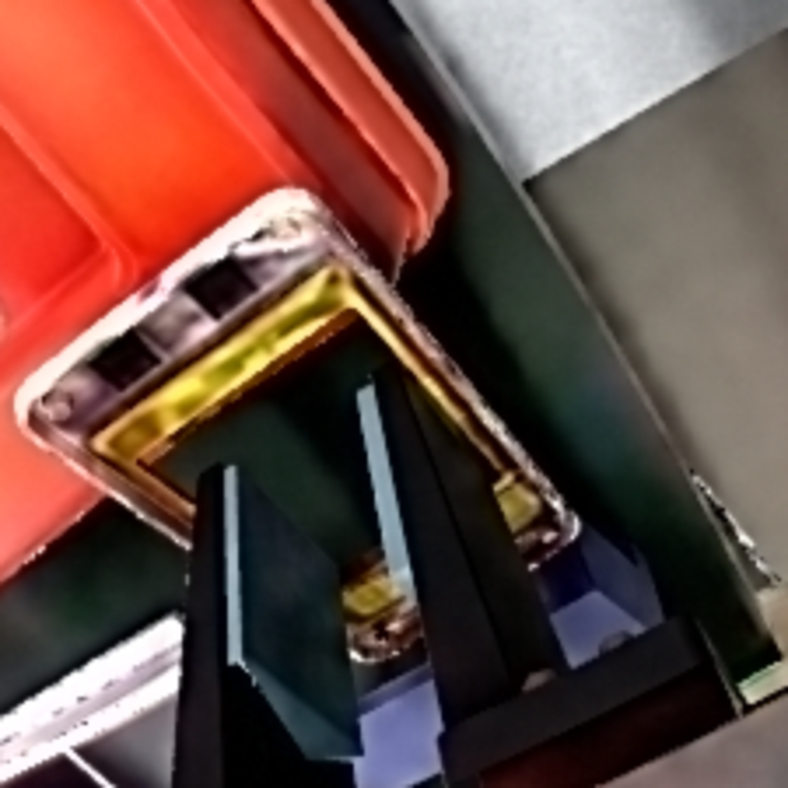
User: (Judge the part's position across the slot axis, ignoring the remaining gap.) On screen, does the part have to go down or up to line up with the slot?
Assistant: Down
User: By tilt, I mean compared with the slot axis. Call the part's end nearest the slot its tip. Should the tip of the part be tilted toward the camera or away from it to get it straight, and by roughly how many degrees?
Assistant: Toward the camera, 3°
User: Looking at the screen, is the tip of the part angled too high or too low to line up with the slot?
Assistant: Too low
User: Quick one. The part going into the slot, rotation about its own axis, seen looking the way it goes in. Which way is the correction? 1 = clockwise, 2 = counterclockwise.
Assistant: 1
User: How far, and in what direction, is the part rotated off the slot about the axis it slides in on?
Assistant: 7 degrees counterclockwise
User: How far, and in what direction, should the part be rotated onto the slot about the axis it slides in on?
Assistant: 7 degrees clockwise
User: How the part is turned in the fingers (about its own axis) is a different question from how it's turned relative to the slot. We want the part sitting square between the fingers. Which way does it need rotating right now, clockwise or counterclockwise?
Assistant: It needs rotating clockwise, by 6°.
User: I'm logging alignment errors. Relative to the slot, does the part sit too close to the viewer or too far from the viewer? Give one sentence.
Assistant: It sits too close to the viewer.
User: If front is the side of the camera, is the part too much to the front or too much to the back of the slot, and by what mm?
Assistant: Too much to the front, 14.3 mm.
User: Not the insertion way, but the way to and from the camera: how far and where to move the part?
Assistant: 14.3 mm farther from the camera
